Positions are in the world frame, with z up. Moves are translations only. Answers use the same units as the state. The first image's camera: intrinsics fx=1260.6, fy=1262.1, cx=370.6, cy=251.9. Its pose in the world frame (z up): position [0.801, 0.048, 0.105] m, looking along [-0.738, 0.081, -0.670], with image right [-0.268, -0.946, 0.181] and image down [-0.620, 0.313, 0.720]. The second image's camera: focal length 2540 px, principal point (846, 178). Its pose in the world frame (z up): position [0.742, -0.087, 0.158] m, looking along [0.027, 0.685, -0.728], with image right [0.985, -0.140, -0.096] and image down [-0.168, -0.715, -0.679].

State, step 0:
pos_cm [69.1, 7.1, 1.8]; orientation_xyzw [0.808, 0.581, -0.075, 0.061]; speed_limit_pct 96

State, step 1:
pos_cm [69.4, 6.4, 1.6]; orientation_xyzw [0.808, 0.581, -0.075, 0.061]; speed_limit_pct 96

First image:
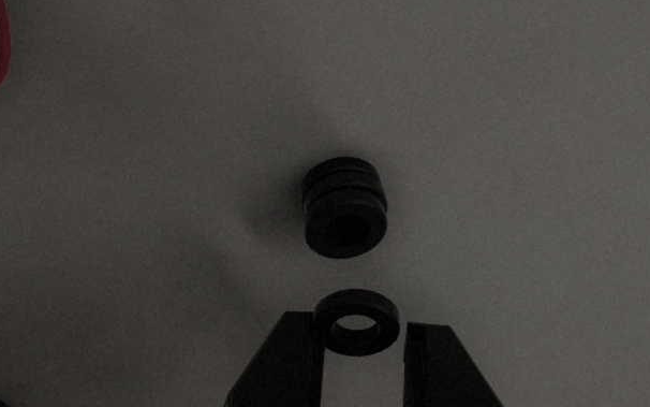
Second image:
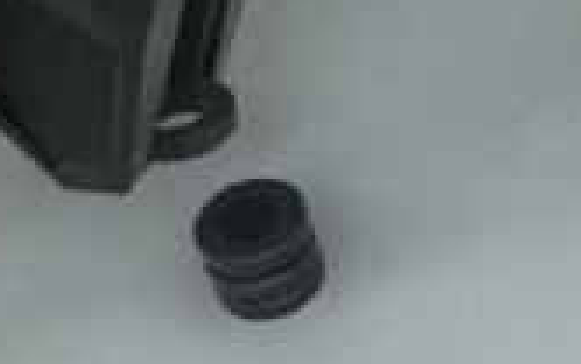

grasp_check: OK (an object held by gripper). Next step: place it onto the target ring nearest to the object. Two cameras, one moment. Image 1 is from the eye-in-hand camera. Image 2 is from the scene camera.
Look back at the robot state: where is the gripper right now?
[69.4, 6.4, 1.6]
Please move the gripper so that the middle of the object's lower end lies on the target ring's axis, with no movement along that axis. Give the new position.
[69.7, 6.3, 1.6]
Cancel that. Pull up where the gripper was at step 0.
[69.1, 7.1, 1.8]
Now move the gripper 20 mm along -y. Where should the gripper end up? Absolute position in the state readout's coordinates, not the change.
[69.4, 4.4, 1.6]
